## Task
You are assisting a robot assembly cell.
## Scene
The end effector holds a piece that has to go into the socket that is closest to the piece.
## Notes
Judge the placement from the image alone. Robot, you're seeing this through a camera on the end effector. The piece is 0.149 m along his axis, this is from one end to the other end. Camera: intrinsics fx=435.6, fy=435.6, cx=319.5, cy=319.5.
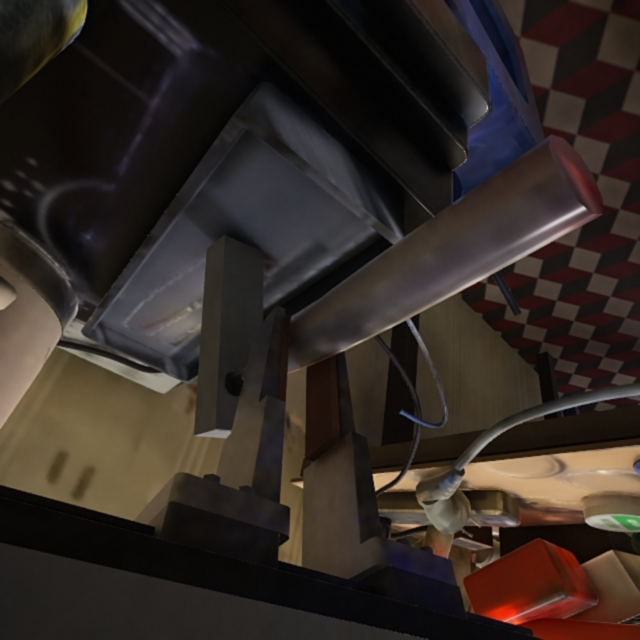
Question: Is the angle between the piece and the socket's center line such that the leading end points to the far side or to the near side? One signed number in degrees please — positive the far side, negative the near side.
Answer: 9

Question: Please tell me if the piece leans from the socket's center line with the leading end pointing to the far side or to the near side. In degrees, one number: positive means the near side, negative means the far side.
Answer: -9

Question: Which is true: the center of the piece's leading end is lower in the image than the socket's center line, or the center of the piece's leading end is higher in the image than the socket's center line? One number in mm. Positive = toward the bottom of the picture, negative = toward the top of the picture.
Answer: -0.8

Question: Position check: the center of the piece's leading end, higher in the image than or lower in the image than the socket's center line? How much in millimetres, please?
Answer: Higher, 0.8 mm

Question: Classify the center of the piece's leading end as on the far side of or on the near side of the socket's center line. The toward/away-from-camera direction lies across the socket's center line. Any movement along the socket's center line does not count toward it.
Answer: Far side
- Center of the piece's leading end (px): (249, 375)
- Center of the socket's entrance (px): (235, 383)
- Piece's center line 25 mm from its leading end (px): (275, 359)
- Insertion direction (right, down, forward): [-0.69, 0.32, 0.65]
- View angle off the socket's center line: 36°
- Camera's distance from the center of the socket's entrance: 20.4 cm
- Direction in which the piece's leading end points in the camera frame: [-0.55, 0.36, 0.75]

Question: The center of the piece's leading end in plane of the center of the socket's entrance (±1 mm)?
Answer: No
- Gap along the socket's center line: 6.9 mm
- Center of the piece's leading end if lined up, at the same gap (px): (244, 379)
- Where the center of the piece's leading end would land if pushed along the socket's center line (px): (240, 379)
